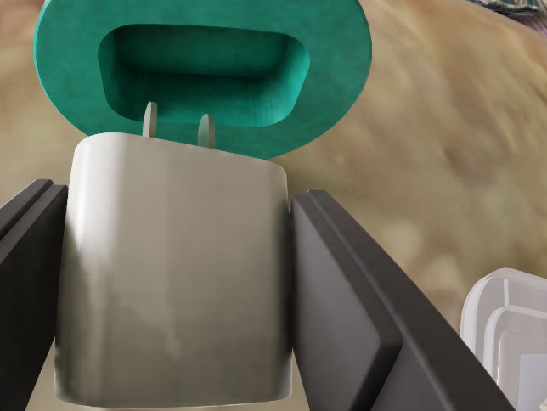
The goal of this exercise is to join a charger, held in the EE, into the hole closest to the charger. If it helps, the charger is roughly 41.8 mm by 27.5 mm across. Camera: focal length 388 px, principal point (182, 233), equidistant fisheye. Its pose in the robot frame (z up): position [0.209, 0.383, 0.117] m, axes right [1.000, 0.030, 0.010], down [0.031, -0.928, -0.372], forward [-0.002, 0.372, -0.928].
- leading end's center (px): (179, 110)
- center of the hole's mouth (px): (202, 80)
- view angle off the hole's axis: 46 deg
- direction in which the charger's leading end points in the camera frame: [0.03, -0.96, 0.26]
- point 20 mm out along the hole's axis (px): (202, 150)
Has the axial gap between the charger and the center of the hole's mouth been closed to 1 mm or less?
no
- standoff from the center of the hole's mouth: 9.3 mm
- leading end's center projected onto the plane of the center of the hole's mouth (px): (180, 80)
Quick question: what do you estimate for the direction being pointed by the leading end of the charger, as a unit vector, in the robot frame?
[0.00, 0.99, 0.11]
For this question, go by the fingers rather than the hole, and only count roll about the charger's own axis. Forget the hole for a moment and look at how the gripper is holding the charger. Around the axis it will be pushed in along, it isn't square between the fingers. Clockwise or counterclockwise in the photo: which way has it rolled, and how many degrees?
clockwise, 19 degrees
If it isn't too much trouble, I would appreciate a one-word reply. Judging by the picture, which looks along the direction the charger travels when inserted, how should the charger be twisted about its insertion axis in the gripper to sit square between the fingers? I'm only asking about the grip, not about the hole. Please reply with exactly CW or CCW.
CCW
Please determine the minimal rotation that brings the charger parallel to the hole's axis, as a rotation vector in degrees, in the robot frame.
[-6, 0, 0]
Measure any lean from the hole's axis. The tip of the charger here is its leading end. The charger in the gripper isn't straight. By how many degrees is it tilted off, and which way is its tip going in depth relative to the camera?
6°, tip toward the camera
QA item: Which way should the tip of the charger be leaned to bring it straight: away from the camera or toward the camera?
The tip should be leaned 6° away from the camera.
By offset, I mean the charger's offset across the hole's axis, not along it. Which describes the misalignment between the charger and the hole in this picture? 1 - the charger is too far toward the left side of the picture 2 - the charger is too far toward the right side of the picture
1
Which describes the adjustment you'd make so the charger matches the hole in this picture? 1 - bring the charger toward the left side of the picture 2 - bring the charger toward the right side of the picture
2
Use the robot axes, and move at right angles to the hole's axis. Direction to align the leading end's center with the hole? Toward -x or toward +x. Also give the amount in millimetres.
+x, 5.2 mm
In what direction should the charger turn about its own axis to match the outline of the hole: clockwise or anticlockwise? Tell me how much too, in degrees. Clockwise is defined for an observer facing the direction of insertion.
anticlockwise, 18 deg
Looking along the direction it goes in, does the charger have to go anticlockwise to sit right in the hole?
Yes
